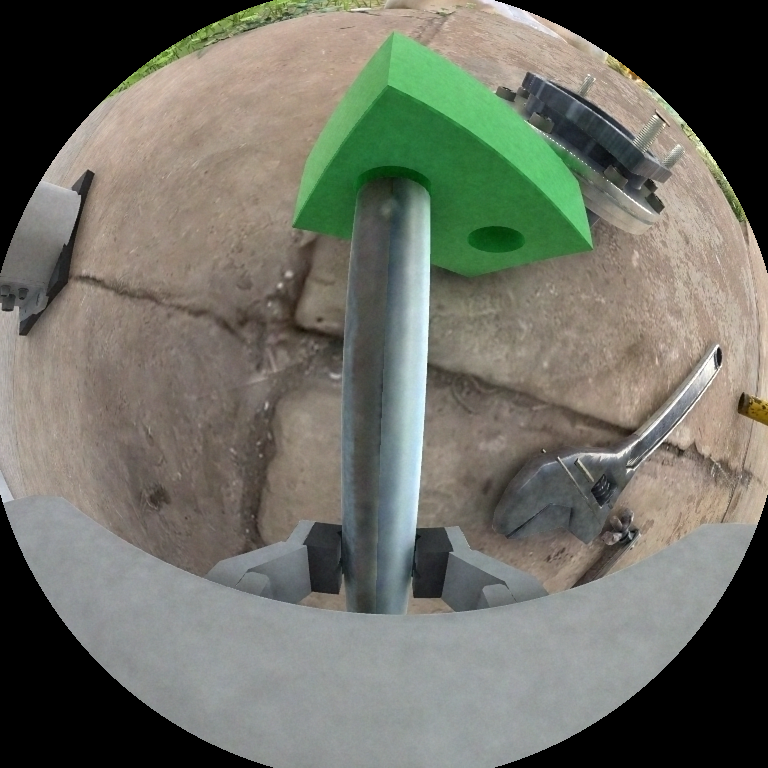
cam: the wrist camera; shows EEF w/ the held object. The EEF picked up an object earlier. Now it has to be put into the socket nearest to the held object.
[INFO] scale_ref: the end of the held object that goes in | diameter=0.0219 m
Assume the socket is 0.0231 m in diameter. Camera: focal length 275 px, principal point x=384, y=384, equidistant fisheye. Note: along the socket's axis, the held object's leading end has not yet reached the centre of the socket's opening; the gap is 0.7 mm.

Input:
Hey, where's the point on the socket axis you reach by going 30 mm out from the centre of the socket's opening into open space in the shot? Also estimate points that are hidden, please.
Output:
x=388, y=283
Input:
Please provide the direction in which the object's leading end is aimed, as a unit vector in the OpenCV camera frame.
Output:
[0.04, -1.00, -0.05]
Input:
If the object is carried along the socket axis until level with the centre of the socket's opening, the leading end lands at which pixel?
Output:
x=393, y=195
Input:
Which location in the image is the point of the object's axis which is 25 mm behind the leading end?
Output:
x=390, y=271
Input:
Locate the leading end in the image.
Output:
x=393, y=197
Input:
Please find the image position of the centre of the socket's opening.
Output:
x=393, y=190
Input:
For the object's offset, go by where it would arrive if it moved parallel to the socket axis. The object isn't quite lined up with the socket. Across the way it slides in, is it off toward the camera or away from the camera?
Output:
away
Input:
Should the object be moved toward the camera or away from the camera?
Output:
toward the camera
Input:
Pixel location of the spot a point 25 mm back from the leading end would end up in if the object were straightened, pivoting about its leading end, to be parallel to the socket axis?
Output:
x=389, y=271
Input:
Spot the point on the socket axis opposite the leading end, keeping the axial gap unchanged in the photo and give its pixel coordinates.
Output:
x=393, y=192
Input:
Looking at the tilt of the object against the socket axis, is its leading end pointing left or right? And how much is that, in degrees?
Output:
1 deg left
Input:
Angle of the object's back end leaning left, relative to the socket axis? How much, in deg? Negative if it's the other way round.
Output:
-1
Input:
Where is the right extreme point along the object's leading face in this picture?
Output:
x=429, y=199
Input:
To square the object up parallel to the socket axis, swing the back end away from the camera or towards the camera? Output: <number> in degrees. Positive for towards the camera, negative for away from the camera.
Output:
-1
